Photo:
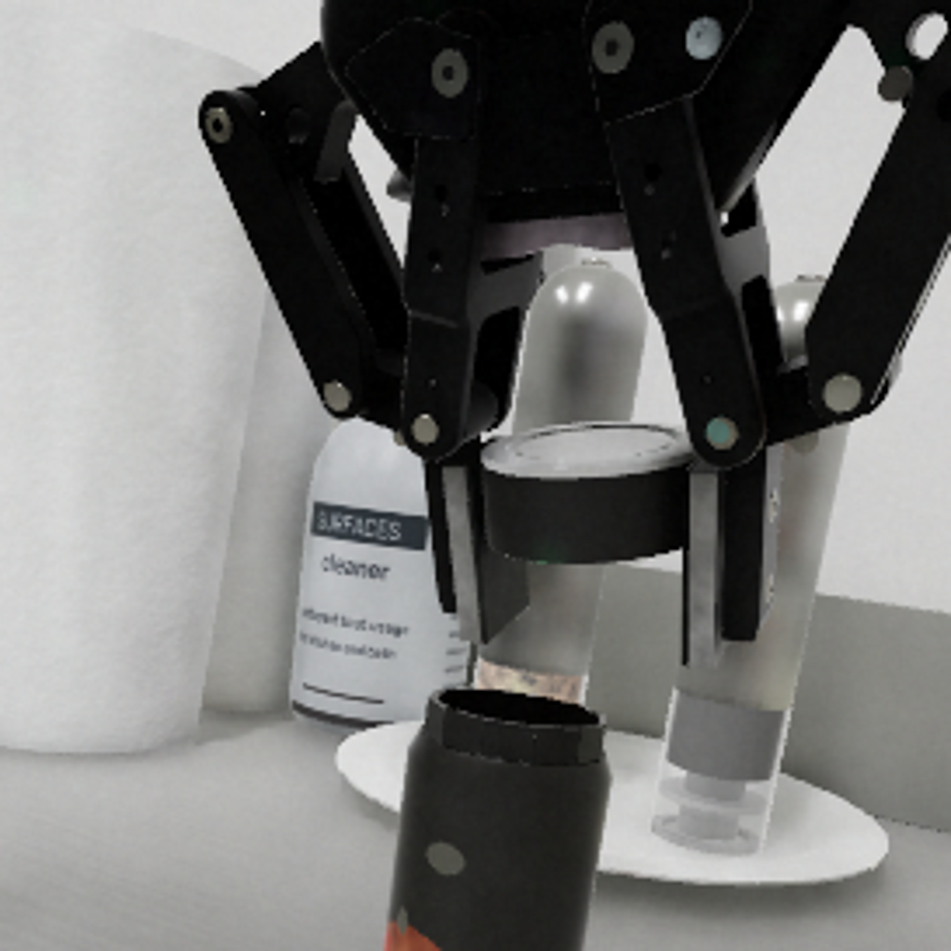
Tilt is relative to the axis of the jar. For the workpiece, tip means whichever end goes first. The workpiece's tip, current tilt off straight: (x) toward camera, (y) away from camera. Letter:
y
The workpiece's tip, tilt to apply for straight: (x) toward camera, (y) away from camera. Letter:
x
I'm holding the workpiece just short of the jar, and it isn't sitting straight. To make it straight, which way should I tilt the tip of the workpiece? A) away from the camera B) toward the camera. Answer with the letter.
B
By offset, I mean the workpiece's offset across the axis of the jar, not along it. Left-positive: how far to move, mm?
9.8 mm
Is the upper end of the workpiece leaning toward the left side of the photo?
Yes
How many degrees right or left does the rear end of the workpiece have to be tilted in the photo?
10.4° right.
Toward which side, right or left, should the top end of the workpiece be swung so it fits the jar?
right
